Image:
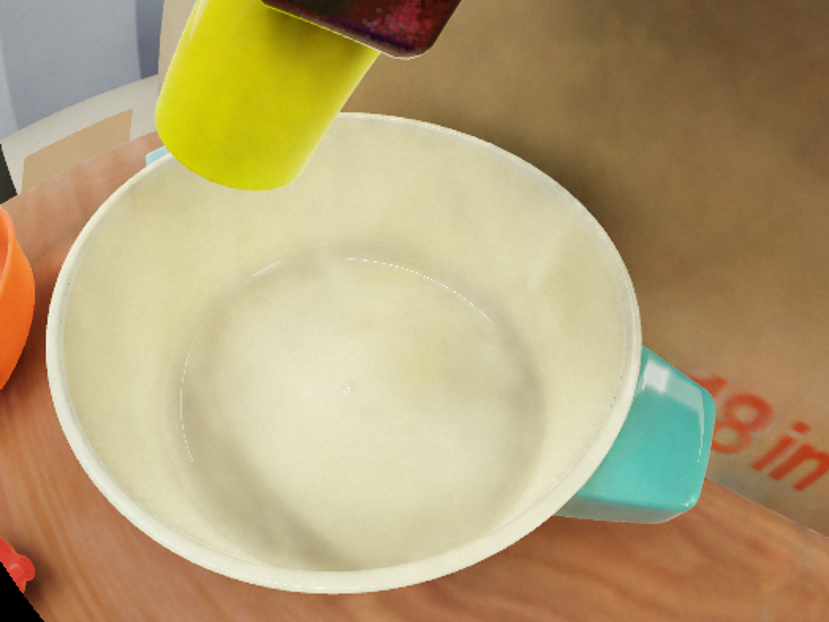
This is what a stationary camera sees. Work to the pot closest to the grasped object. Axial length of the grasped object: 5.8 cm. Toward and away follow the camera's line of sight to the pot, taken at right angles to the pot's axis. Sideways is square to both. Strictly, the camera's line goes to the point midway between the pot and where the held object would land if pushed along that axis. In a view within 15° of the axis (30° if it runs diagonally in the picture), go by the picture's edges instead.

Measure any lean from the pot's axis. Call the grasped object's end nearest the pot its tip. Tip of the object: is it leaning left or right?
Left.
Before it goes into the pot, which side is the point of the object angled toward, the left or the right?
It's angled toward the left.
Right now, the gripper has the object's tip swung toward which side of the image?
Left
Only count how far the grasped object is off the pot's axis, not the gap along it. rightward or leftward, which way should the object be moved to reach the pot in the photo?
rightward
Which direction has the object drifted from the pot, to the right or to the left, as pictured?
It has drifted to the left.
